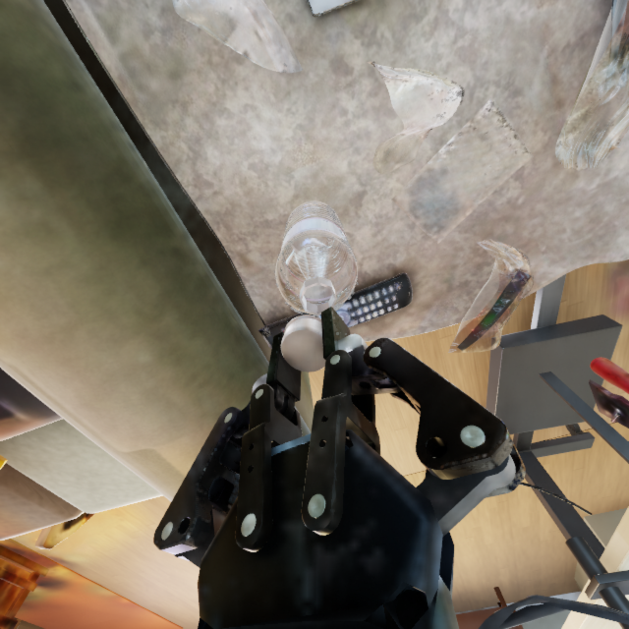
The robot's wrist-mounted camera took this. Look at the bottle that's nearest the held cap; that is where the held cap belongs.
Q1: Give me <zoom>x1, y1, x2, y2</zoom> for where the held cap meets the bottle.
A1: <zoom>270, 250, 380, 360</zoom>
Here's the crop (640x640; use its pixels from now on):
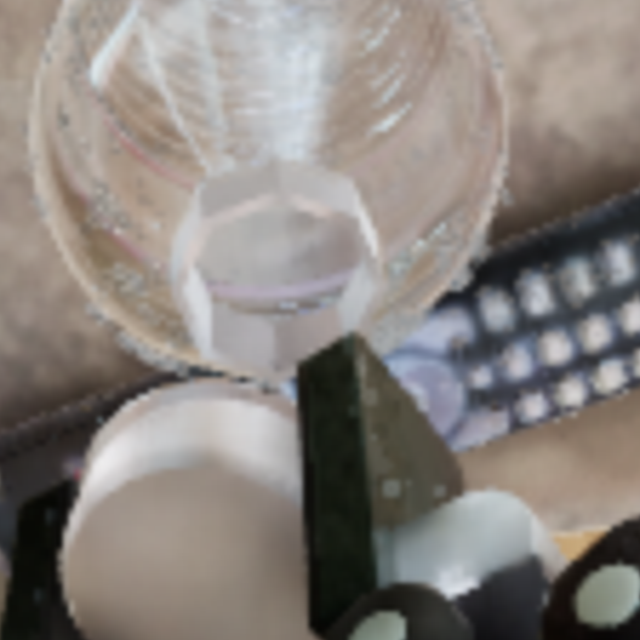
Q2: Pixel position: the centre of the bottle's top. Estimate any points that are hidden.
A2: (279,289)
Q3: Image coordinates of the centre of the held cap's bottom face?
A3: (228,516)
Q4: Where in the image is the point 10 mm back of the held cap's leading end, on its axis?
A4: (206,569)
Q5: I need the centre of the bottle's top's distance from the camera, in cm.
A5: 20.1 cm
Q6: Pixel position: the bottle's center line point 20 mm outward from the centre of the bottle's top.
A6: (287,377)
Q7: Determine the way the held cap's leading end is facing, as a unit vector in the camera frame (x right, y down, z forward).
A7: [0.19, -0.43, 0.88]
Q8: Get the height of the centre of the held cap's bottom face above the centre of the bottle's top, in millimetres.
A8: 36.0
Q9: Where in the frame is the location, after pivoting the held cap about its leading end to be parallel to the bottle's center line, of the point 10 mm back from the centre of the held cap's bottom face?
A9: (229,577)
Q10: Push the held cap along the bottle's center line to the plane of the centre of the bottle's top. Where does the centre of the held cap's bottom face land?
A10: (223,338)
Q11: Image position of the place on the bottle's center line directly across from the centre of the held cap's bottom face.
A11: (294,460)
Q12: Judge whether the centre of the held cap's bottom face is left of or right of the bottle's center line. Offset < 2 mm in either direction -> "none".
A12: Left
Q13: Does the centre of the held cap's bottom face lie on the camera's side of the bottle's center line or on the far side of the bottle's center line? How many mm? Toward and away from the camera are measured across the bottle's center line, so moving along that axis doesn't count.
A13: 6.0 mm to the far side
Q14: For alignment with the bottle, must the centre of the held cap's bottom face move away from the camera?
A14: No
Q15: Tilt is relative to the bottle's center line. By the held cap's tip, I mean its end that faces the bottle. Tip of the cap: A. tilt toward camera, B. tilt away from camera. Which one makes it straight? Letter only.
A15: A
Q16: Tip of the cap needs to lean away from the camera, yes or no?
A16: No
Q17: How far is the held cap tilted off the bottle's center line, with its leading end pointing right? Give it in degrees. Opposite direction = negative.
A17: +12
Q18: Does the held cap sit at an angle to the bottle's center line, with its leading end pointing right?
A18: Yes
